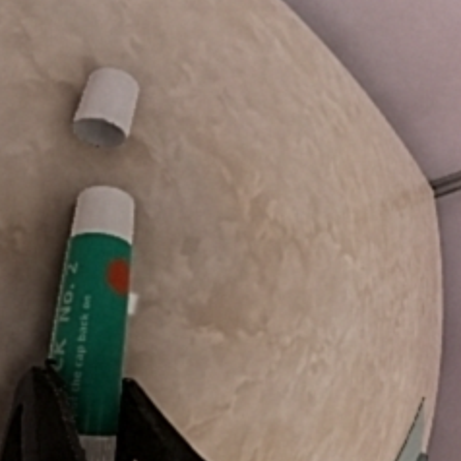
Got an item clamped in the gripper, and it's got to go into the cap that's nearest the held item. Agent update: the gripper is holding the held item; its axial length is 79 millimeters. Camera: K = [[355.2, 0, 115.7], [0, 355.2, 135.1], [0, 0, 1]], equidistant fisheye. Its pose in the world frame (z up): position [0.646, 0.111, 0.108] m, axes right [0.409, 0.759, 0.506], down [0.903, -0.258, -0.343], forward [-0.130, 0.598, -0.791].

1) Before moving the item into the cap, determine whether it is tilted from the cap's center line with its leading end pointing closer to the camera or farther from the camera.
farther
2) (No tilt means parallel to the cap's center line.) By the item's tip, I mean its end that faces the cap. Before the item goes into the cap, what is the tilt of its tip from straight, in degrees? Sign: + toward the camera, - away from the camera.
-13°
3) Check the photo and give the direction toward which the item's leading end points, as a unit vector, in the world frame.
[-0.71, 0.66, -0.24]
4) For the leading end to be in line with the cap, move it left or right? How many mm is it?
8.1 mm left
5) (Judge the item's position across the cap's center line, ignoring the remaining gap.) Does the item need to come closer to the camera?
Yes.
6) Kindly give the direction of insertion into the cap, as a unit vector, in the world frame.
[-0.73, 0.68, 0.00]
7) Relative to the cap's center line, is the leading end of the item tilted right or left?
left
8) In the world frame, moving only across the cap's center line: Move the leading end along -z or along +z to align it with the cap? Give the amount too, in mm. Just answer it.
1.3 mm -z
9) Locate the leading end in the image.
(106, 201)
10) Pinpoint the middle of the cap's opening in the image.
(99, 133)
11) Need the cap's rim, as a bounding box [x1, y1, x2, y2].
[73, 117, 125, 147]
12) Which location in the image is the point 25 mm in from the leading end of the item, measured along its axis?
(97, 275)
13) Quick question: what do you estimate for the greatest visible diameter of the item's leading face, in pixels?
56
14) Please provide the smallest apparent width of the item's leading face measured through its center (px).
29
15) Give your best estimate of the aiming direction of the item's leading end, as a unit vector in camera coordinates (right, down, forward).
[0.09, -0.73, 0.67]
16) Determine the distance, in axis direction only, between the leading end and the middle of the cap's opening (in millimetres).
22.3
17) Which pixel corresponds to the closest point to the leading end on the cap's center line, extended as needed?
(82, 192)
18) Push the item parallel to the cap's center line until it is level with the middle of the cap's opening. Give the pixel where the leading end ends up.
(121, 142)
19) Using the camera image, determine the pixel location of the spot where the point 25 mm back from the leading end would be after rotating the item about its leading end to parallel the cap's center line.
(86, 277)
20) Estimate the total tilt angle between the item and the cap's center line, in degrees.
14
